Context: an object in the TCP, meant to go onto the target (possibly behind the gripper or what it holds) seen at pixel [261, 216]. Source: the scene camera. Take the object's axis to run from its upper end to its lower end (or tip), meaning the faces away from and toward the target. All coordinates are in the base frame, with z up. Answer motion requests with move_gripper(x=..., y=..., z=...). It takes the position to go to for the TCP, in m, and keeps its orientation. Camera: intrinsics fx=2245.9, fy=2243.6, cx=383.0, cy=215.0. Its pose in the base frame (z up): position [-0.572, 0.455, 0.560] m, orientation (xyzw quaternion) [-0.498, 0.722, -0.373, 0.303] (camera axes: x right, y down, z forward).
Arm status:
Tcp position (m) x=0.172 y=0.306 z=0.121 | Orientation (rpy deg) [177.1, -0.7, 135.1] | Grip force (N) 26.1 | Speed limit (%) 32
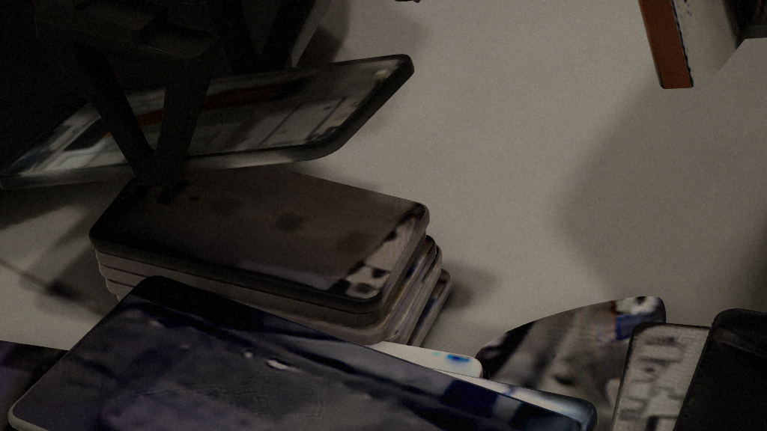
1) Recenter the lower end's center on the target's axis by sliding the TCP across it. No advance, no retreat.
move_gripper(x=0.158, y=0.290, z=0.121)
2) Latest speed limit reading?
32%
